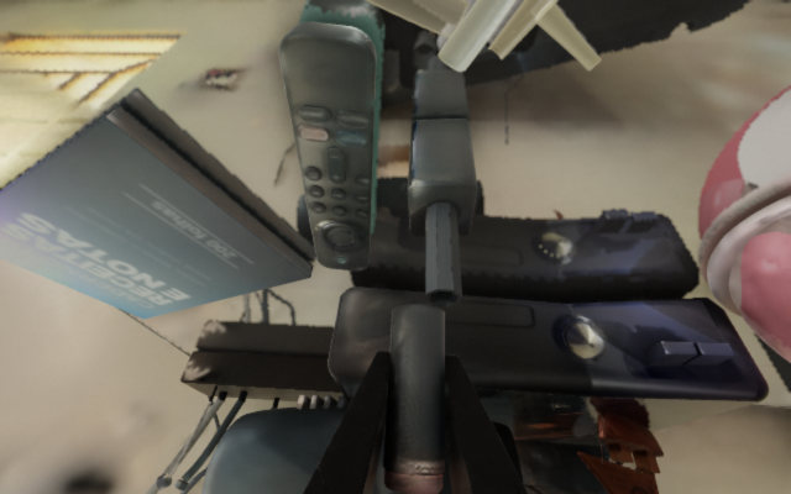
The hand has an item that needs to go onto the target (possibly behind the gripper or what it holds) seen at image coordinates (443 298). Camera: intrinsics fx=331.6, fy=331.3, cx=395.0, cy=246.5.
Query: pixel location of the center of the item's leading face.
[418, 312]
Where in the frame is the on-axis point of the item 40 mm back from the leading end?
[414, 456]
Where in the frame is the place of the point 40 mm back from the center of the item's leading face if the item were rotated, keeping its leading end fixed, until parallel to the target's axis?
[414, 456]
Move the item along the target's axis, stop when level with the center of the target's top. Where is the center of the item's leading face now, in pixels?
[418, 295]
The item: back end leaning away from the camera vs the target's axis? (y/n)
yes
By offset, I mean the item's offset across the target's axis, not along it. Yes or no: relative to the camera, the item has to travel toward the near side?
No
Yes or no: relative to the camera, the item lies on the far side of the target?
No
